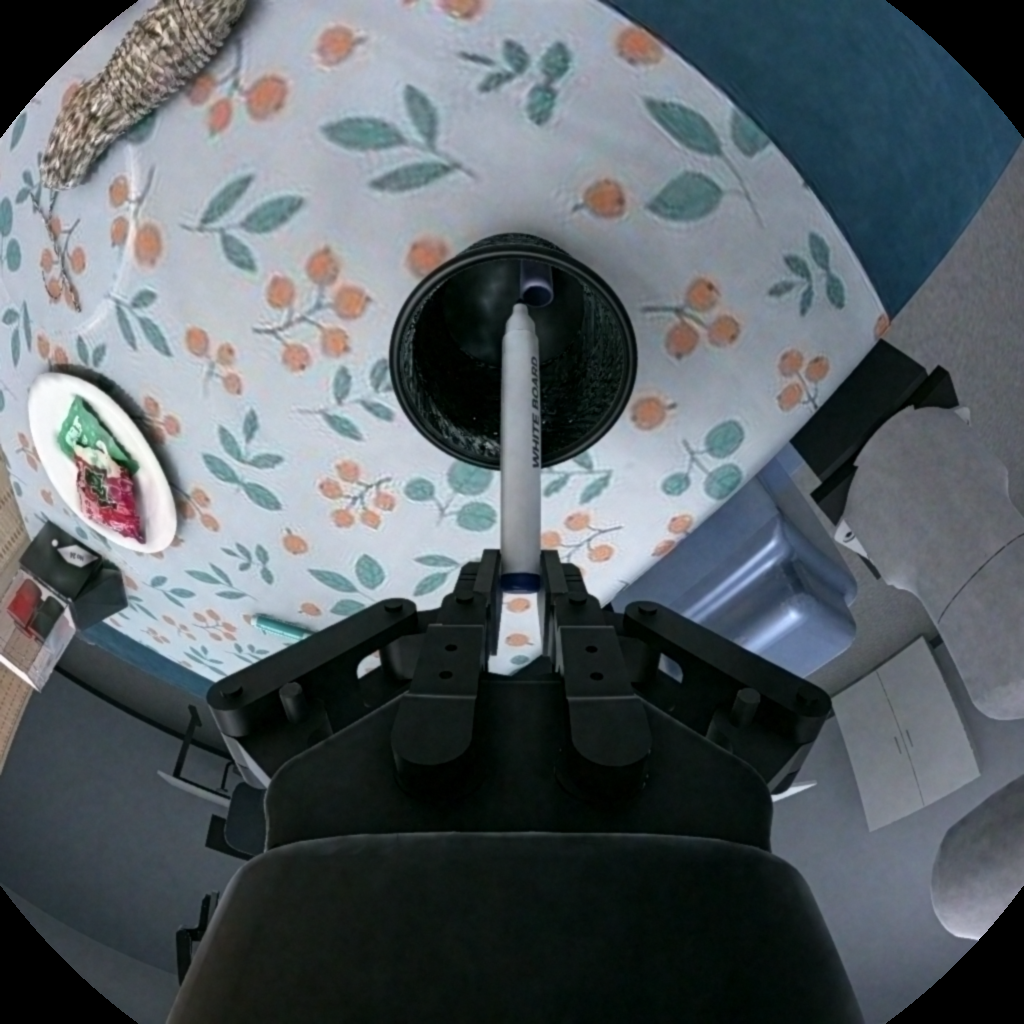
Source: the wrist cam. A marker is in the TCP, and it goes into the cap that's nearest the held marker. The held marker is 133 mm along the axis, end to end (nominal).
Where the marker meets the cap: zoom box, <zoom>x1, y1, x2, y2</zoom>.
<zoom>470, 250, 590, 370</zoom>
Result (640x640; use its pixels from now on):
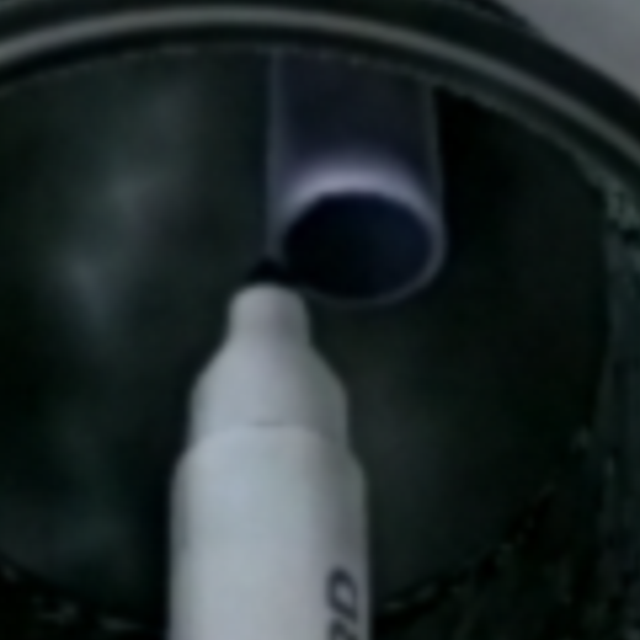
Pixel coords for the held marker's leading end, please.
(267, 264)
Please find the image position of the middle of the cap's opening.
(356, 249)
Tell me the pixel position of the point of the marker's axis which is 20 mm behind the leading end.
(268, 429)
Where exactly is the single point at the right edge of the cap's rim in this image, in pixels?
(432, 249)
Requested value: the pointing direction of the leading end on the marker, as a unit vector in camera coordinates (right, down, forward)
[0.01, -0.95, 0.31]
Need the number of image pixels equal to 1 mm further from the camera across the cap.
7.5
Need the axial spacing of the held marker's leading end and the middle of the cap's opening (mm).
6
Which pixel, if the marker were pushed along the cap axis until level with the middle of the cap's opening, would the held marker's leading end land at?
(267, 218)
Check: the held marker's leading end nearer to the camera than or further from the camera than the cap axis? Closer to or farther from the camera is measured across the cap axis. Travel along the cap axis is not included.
Nearer
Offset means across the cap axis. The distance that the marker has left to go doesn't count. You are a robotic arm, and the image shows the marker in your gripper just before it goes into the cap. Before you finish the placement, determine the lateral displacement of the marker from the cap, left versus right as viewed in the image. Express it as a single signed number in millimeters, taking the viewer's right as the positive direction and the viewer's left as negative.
-8 mm
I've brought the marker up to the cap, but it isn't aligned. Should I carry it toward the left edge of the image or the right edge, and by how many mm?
The right edge, 8 mm
